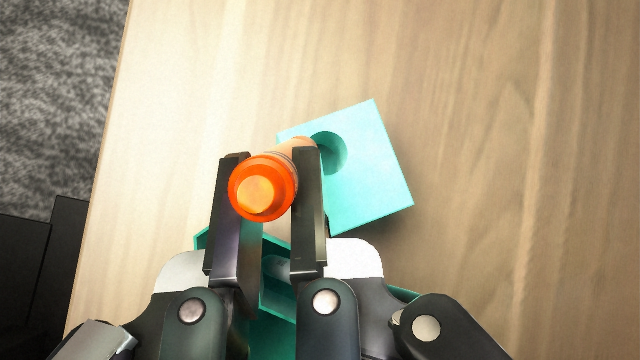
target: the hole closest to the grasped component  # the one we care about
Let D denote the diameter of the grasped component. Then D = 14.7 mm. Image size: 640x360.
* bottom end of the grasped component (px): (301, 152)
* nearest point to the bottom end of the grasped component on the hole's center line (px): (326, 151)
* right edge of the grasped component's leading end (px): (318, 152)
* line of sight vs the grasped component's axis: 6°
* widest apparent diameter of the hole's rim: 45 px
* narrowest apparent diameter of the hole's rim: 44 px

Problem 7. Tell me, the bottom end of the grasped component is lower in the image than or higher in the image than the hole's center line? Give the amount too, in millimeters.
0.5 mm lower
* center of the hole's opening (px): (325, 153)
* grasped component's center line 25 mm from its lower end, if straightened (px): (305, 143)

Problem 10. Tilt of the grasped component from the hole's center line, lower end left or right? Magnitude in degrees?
8° right
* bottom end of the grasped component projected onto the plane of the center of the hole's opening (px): (300, 153)
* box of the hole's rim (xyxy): [303, 131, 347, 175]

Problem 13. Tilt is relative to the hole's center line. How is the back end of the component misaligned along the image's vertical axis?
Tilted down

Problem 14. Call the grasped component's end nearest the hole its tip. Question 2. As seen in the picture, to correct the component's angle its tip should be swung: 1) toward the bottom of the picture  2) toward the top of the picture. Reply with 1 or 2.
1
